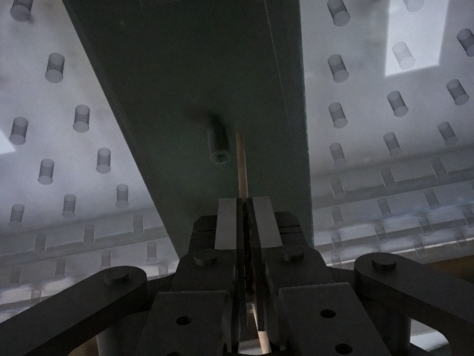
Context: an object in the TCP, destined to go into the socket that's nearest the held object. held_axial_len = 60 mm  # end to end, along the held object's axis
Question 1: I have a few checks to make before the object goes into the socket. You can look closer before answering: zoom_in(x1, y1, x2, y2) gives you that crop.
zoom_in(150, 40, 340, 230)
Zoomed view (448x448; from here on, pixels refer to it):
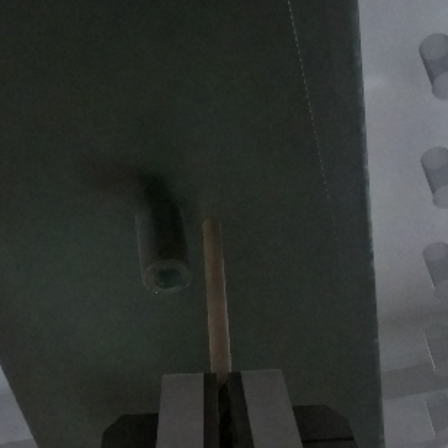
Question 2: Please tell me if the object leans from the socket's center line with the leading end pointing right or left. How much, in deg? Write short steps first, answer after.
Leading end at (211,223)
30 mm back along its center line: (222,388)
If it were straight, that would be at (242,394)
The difference has a component of 19.0 px left
At about 8.08 px/mm, that's 19.0 / 8.08 = 2.4 mm
Its rear end leans asin(2.4 / 30) = 5° that way, so its leading end points right
Answer: 5 degrees right
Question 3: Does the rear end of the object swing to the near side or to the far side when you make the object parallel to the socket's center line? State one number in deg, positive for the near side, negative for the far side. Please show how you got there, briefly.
Leading end at (211,223)
30 mm back along its center line: (222,388)
If it were straight, that would be at (242,394)
The difference has a component of 8.6 px to the near side
At about 4.83 px/mm, that's 8.6 / 4.83 = 1.8 mm
Its rear end leans asin(1.8 / 30) = 3° that way, so its leading end points to the far side
Answer: -3
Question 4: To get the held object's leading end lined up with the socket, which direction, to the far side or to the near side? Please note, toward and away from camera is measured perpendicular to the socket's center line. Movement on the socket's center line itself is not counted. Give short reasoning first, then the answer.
Leading end at (211,223), socket at (167,278)
Gap along the axis ≈ 9.8 mm
Pushed straight in, it lands at (203,175)
Its miss has a component of 96.5 px to the near side
Scale that way ≈ 4.64 px/mm
Offset = 96.5 / 4.64 = 20.8 mm
Answer: far side
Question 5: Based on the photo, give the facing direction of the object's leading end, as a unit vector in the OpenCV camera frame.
[-0.04, -0.73, 0.68]
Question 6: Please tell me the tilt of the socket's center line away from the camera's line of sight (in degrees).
48
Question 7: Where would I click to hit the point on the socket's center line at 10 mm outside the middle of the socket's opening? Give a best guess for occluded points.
(174,327)
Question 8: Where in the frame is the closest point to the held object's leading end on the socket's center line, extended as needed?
(174,326)
